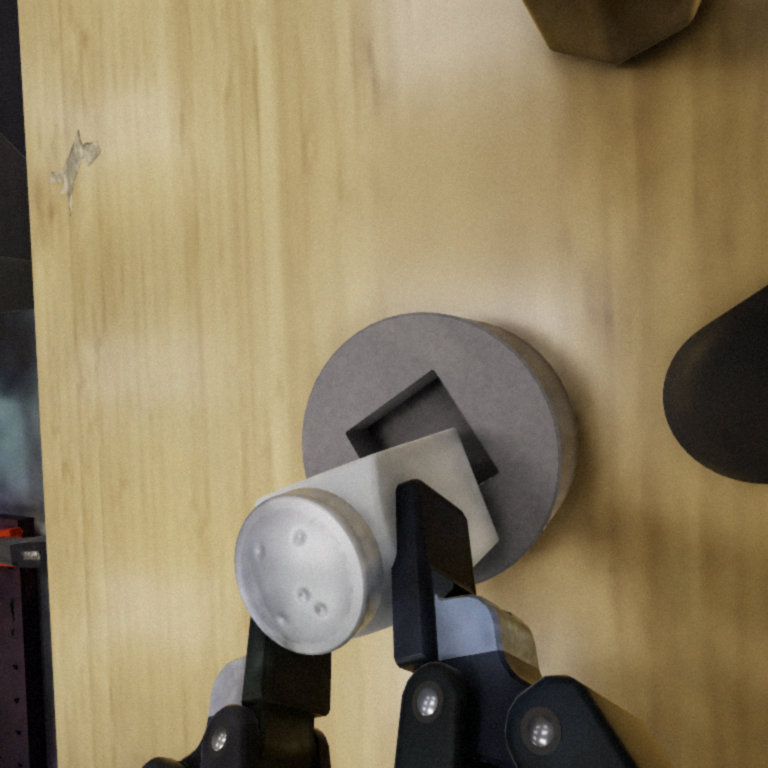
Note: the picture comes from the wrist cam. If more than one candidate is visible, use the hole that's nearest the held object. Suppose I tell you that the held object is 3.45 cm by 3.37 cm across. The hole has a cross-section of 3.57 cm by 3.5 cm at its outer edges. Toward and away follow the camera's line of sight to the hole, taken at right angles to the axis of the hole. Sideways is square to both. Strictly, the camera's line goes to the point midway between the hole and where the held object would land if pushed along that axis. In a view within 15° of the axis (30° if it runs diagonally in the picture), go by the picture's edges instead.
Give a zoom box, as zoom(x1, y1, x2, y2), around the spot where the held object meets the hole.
zoom(200, 280, 670, 750)
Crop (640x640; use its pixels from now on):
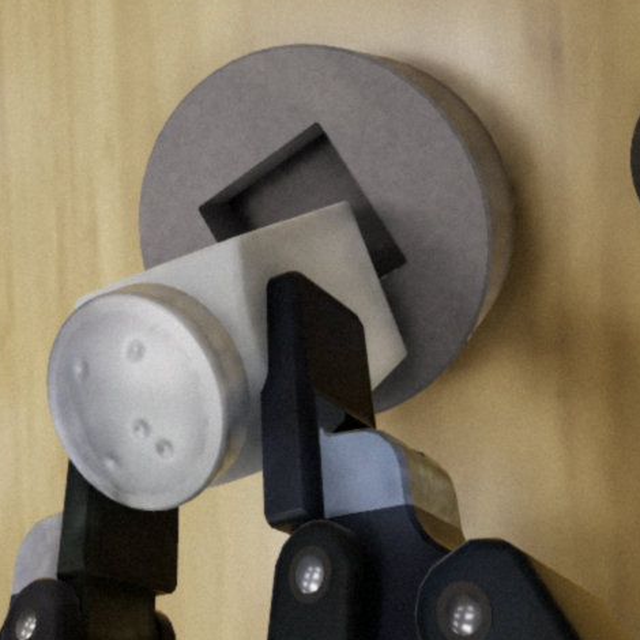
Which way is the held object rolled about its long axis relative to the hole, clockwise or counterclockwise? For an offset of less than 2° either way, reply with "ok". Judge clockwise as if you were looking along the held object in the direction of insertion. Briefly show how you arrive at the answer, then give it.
Across its leading end, its midline runs from (279, 225) to (335, 375)
Matched to the hole, that would run from (267, 232) to (349, 369)
So it's rolled about 12° clockwise
Final answer: clockwise
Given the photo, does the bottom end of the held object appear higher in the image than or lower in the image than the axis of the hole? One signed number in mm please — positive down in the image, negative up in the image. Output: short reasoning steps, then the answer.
Leading end at (307, 299), hole at (296, 233)
Gap along the axis ≈ 0.4 mm
Pushed straight in, it lands at (308, 299)
Its miss has a component of 64.0 px down in the image
Scale that way ≈ 4.69 px/mm
Offset = 64.0 / 4.69 = 13.6 mm
Final answer: 13.6
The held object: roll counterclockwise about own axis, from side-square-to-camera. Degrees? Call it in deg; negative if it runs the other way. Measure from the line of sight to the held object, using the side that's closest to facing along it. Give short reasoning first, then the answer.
Across its leading end, its midline runs from (279, 225) to (335, 375)
Square to the camera, that would run from (268, 231) to (348, 370)
So it's rolled about 10° clockwise
Final answer: -10
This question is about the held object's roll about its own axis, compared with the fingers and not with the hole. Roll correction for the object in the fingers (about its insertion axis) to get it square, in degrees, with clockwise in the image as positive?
-2°
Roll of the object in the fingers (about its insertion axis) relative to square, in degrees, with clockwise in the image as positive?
2°
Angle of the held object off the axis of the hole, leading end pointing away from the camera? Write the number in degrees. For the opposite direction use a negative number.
-1
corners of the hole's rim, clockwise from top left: (197, 208), (317, 120), (408, 262), (276, 342)
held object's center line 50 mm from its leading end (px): (186, 370)
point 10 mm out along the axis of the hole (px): (278, 240)
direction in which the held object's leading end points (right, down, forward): [0.45, -0.05, 0.89]
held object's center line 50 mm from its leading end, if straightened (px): (192, 367)
